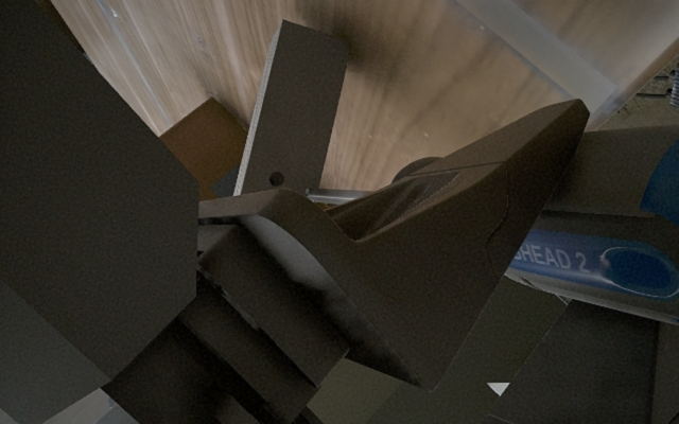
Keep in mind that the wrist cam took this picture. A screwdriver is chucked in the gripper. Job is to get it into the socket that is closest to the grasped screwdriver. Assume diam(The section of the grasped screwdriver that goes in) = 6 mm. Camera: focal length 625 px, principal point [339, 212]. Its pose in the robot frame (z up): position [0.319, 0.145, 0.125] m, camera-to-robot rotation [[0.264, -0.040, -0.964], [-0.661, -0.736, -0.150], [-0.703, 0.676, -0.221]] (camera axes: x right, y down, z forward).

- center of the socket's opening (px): [276, 179]
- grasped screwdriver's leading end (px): [306, 194]
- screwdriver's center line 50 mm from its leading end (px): [349, 198]
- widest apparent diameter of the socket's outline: 15 px
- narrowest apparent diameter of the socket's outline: 15 px
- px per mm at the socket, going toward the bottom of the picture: 2.2
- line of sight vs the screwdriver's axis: 19.1°
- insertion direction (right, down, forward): [-0.26, 0.04, 0.96]
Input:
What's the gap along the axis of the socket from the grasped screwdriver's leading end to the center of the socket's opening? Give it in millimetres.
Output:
Hard to tell from nearly end-on: probably 0 to 12 mm. A side view would help.
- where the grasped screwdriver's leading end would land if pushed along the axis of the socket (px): [303, 195]
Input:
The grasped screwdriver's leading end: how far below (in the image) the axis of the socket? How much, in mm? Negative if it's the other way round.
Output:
7.0
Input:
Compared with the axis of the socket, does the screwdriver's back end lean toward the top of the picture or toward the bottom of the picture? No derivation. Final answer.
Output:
down
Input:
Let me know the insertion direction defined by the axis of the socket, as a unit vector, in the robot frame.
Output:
[-1.00, 0.00, 0.00]
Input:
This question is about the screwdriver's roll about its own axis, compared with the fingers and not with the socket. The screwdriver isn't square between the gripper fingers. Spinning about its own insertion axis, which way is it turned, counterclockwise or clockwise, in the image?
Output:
counterclockwise
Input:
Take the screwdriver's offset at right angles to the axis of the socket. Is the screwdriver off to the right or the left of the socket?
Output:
It's off to the right.
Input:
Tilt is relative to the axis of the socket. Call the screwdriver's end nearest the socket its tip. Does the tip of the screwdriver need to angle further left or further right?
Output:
Further right
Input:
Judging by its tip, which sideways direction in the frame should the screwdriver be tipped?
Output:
Right
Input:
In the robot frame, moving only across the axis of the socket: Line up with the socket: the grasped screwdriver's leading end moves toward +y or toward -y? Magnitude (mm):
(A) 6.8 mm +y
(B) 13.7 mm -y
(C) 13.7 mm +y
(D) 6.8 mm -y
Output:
C
